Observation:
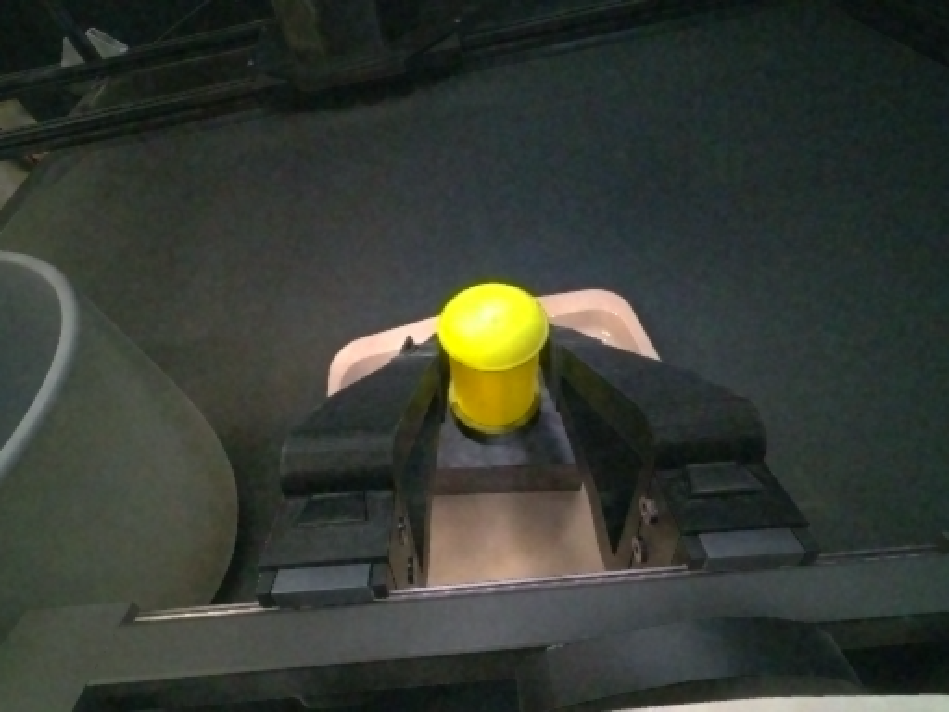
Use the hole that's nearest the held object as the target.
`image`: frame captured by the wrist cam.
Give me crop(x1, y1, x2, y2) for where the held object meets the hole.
crop(360, 250, 590, 480)
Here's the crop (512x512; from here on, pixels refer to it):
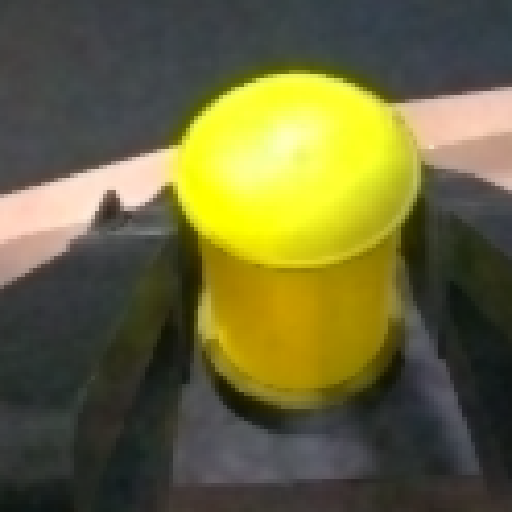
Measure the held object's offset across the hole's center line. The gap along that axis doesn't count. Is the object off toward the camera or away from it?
away
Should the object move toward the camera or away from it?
toward
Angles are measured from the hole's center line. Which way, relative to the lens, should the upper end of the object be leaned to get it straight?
Away from the lens
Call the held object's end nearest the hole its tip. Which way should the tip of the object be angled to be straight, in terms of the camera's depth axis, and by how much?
Toward the camera, 2°
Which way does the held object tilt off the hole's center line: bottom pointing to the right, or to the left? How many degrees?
4° left
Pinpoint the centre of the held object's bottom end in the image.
[301, 316]
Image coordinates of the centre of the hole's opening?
[303, 340]
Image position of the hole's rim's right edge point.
[404, 322]
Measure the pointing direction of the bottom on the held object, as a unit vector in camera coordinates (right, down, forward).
[0.05, 0.57, 0.82]
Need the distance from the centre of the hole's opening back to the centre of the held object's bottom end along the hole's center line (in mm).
4.5
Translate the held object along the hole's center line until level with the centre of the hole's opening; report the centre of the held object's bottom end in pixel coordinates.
[303, 330]
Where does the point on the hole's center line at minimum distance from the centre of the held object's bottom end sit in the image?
[301, 326]
